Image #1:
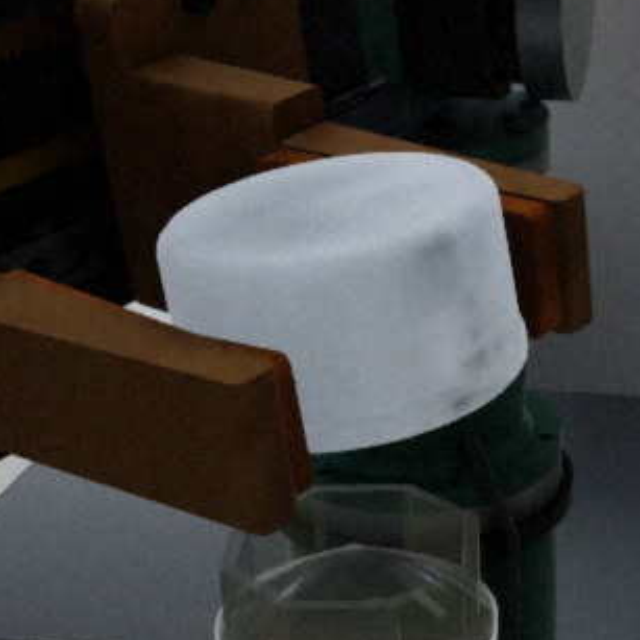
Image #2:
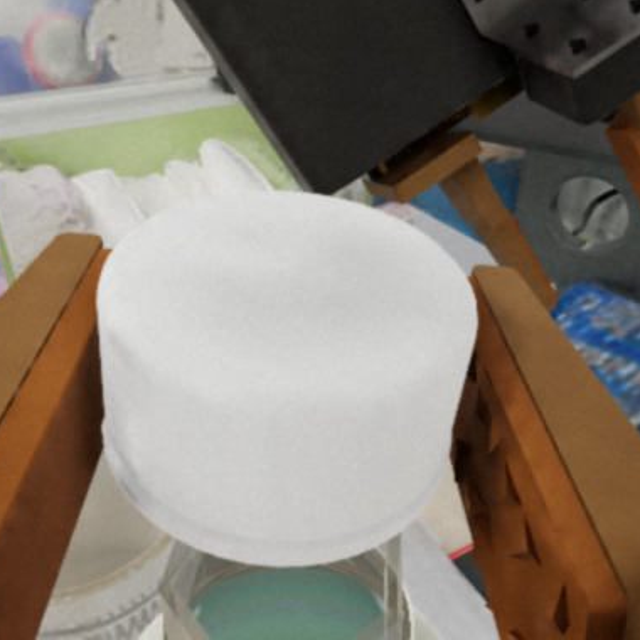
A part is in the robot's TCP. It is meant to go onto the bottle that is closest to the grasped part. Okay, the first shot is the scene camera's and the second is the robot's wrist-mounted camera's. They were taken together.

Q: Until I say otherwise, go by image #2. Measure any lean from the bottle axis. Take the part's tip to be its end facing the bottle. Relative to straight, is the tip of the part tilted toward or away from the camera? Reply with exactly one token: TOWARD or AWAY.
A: AWAY
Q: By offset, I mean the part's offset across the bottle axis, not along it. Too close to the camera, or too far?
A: Too far.
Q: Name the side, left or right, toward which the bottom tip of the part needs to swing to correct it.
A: right
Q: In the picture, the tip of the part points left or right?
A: left
